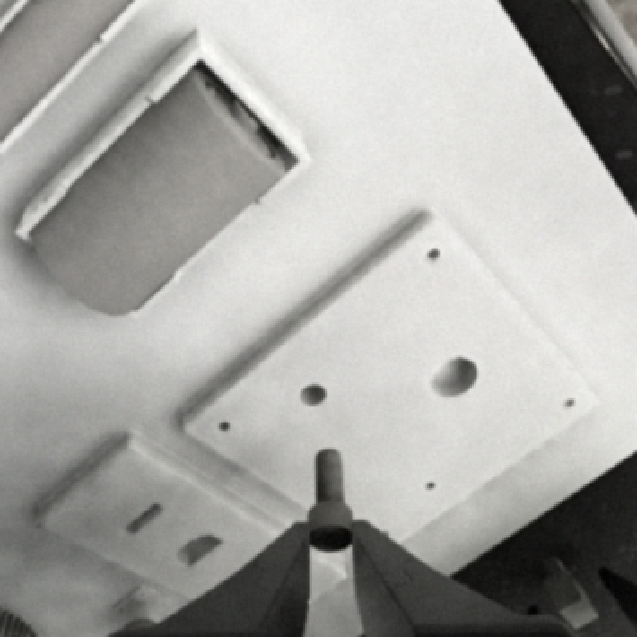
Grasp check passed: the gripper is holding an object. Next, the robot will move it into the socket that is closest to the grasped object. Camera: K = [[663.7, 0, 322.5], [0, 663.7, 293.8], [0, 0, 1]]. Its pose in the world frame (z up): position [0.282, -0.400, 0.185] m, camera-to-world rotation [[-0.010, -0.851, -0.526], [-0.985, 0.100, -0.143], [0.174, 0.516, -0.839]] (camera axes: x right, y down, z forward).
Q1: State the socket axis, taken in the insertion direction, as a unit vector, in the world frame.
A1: [0.00, 0.00, -1.00]

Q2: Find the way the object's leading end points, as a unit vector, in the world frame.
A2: [0.07, -0.16, -0.99]

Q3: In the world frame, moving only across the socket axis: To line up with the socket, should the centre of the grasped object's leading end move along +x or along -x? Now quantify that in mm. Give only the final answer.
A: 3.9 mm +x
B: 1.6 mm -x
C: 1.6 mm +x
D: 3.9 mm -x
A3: C

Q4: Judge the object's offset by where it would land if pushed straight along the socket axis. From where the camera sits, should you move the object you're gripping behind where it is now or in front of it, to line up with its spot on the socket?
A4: In front

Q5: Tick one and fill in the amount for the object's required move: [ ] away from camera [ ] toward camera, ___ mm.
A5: Toward camera, 1.7 mm

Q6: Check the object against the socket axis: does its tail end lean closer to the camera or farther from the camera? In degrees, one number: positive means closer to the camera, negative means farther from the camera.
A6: -2

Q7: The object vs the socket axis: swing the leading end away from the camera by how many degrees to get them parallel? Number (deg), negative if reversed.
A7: +2

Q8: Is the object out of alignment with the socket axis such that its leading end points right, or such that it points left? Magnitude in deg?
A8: 9° right

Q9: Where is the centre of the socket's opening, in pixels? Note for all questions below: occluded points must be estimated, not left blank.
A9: (312, 395)

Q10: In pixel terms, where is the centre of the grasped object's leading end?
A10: (328, 457)

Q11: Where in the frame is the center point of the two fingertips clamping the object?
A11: (335, 531)

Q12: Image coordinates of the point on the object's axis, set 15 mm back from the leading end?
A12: (329, 498)

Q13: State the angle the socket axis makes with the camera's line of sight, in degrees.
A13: 41

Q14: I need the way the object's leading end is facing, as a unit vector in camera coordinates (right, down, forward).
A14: [-0.02, -0.58, 0.81]

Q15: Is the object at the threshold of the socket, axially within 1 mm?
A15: No

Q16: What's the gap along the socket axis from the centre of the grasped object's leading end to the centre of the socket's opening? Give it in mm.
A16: 27.4 mm

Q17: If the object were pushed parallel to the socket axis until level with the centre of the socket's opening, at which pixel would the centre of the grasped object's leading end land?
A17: (313, 399)
